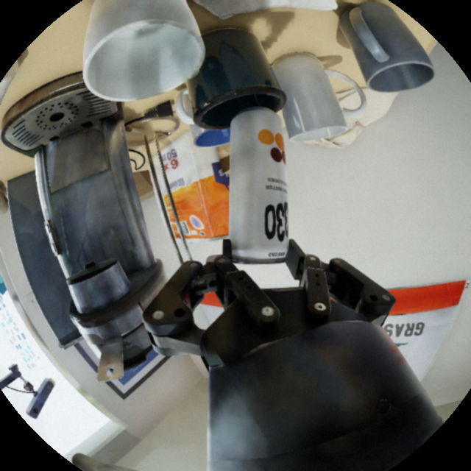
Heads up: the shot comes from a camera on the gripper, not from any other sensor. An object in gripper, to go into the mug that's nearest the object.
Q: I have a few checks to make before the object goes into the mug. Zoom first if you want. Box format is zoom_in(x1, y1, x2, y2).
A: zoom_in(120, 90, 400, 370)
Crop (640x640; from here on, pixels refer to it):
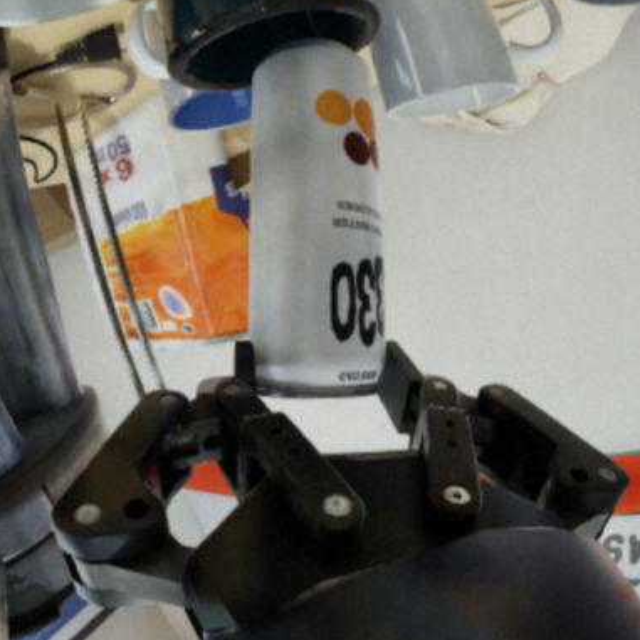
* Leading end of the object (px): [311, 67]
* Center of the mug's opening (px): [275, 52]
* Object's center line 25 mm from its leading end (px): [313, 110]
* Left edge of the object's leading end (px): [262, 73]
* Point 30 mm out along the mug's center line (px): [292, 108]
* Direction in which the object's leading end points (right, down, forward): [-0.01, -1.00, 0.06]
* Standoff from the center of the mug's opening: 12.3 mm
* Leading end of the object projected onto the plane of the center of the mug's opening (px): [303, 45]
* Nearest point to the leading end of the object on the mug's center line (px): [282, 74]
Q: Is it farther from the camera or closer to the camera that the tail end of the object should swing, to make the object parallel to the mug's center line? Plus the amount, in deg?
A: 20 degrees farther
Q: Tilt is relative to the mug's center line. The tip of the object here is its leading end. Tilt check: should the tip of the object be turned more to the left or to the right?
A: left
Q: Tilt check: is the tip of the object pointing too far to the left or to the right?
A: right
